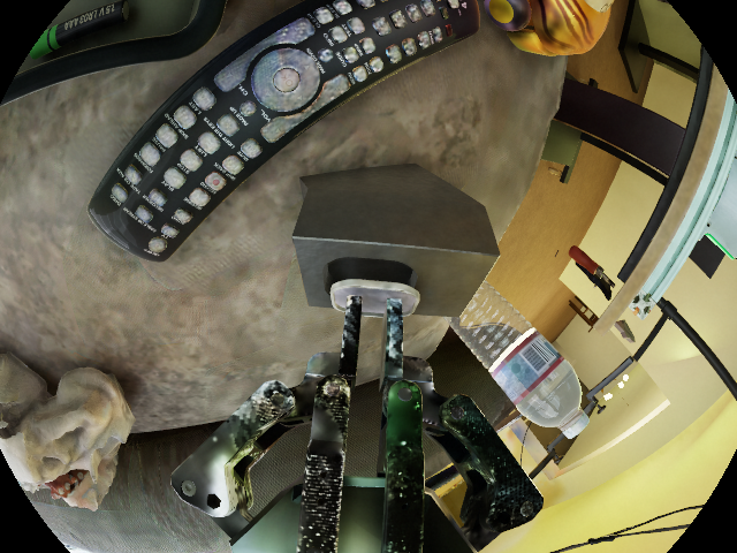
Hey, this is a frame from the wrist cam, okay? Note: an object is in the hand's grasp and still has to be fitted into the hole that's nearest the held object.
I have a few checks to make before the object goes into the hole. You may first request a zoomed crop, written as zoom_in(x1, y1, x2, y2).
zoom_in(280, 220, 460, 400)
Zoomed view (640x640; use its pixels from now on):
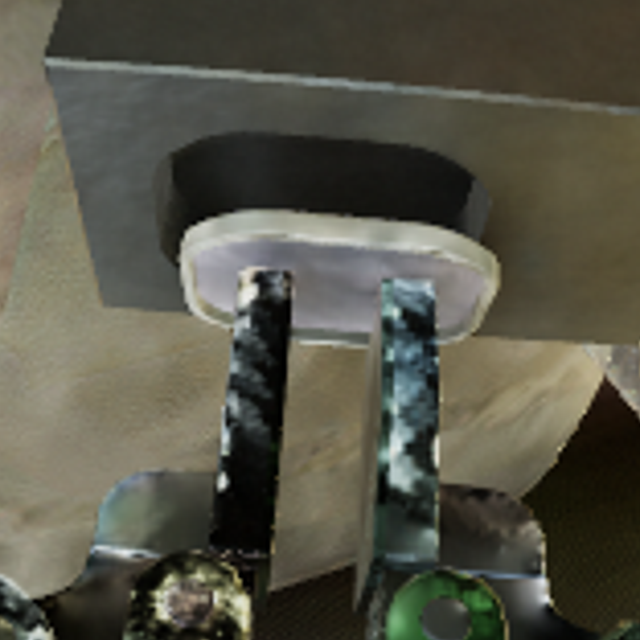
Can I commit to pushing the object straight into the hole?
Not yet. Swing the object's back end 8° toward the viewer, pivoting on its leading end. Move the object 2.9 mm to the left and 5.8 mm toward the viewer. Then slide it straight in.
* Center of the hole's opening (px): [317, 228]
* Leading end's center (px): [337, 275]
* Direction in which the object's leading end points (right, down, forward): [0.08, -0.88, 0.47]
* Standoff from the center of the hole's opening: 3.2 mm
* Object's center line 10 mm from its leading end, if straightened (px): [333, 342]
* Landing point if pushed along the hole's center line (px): [338, 255]
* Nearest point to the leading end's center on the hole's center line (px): [316, 249]
